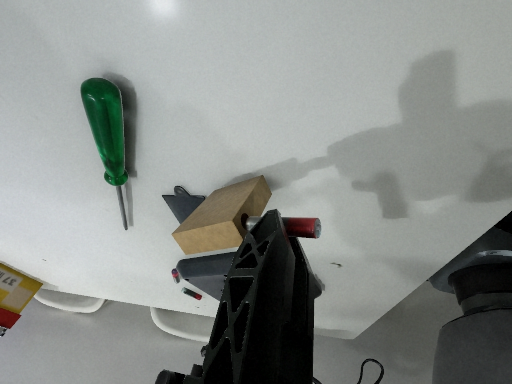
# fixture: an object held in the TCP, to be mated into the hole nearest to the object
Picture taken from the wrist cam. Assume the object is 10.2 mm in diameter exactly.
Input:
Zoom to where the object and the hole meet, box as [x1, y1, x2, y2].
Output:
[230, 180, 330, 280]
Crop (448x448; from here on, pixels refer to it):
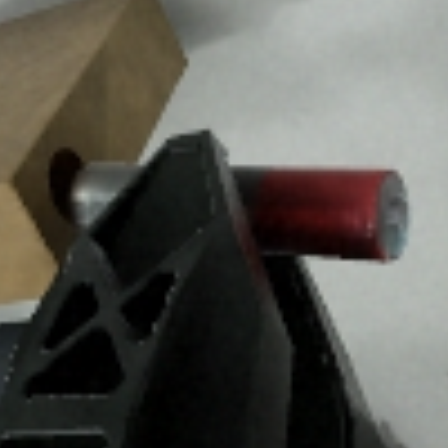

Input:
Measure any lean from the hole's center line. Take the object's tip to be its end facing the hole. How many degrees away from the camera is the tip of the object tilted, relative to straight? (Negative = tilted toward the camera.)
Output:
10°

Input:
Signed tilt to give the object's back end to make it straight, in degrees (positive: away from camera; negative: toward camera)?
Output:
+10°

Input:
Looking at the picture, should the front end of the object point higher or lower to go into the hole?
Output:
lower

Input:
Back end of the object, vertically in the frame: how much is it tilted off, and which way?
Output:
11°, down

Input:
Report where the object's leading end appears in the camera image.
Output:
(88, 201)

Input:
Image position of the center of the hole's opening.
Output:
(70, 185)

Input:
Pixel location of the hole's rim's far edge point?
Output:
(90, 182)

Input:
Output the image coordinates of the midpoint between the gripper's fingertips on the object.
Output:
(222, 177)

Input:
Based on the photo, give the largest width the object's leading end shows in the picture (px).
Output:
76 px

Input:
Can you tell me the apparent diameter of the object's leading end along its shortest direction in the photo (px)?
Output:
48 px

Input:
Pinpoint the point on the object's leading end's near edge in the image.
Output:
(63, 205)

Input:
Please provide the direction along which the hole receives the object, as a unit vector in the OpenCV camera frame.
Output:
[-0.85, 0.24, 0.46]

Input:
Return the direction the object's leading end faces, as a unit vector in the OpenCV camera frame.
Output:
[-0.79, 0.06, 0.61]

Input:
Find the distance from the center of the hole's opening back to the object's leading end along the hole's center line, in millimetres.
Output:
4 mm

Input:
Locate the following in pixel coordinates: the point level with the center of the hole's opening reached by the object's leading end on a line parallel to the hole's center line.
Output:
(63, 206)
